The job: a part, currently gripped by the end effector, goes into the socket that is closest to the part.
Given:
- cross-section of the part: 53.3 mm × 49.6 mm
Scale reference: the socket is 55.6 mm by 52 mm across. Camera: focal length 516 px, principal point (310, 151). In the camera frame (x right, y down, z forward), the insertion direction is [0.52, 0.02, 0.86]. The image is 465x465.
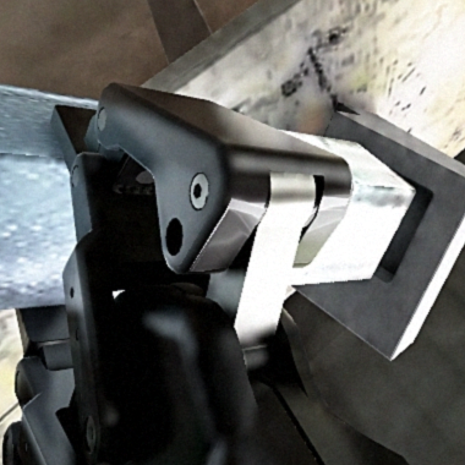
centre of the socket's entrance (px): (370, 215)
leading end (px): (361, 208)
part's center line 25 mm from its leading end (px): (326, 206)
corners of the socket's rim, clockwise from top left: (352, 147), (435, 192), (389, 285), (313, 234)
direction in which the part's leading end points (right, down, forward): [0.75, 0.10, 0.65]
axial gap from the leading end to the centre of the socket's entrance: 13.4 mm
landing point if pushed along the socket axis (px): (372, 206)
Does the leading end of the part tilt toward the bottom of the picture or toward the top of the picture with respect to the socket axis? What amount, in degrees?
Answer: 9.0 degrees down
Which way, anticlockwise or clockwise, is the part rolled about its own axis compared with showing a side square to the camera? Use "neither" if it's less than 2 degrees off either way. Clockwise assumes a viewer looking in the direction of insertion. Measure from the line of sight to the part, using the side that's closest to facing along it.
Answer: clockwise
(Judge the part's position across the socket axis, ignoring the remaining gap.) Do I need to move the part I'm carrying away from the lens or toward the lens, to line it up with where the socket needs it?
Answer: I need to move it away from the lens.
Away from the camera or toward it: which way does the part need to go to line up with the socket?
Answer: away
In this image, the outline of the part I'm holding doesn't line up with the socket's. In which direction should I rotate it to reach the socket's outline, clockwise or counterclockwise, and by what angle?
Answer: Counterclockwise, 3.9°.
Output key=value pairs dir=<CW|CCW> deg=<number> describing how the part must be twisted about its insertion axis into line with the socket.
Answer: dir=CCW deg=3.9
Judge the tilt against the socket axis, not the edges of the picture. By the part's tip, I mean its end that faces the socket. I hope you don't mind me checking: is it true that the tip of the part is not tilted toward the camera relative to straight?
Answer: No
